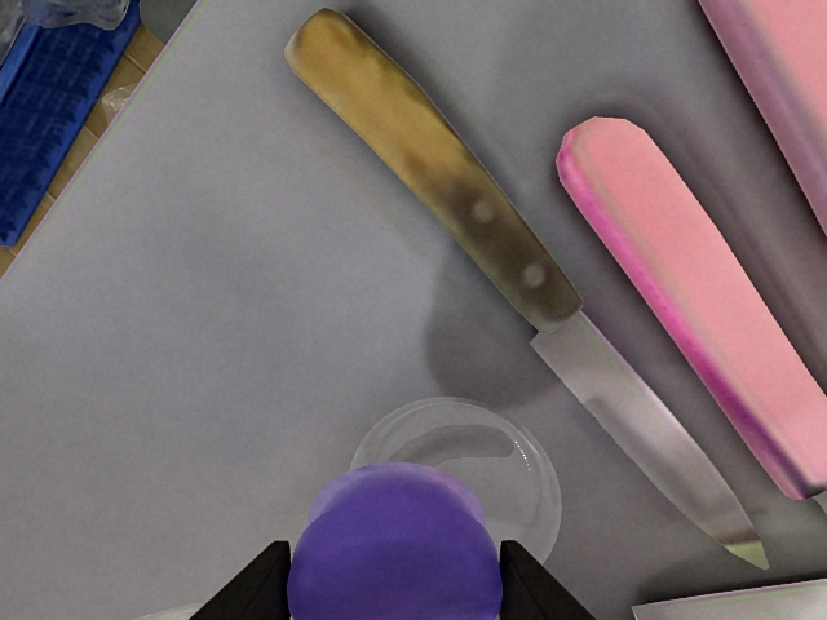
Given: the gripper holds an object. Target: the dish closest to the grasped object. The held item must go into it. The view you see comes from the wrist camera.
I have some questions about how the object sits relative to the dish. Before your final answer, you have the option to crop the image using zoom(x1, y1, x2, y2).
zoom(160, 120, 660, 620)
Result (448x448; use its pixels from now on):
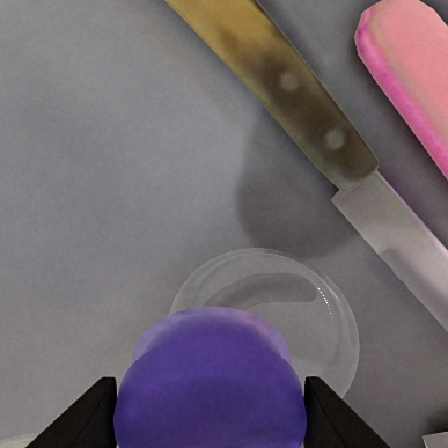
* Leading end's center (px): (211, 363)
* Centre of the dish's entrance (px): (260, 341)
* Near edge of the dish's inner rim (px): (288, 257)
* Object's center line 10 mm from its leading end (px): (210, 400)
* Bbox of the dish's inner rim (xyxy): [173, 253, 353, 427]
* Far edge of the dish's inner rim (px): (233, 420)
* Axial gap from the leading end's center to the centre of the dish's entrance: 37.6 mm
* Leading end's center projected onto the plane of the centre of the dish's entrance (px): (236, 304)
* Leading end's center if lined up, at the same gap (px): (242, 411)
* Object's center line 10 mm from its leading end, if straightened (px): (202, 385)
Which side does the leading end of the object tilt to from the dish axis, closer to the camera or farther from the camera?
Closer
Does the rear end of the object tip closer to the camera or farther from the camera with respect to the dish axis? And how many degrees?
20° farther
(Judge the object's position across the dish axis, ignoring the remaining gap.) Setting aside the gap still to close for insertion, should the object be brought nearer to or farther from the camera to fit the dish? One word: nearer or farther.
farther
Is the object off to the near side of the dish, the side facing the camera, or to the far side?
near
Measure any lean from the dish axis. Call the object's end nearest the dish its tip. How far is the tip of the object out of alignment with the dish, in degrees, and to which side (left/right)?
16 degrees, left
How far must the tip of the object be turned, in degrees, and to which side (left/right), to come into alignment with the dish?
16 degrees, right
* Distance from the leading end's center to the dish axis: 13.6 mm
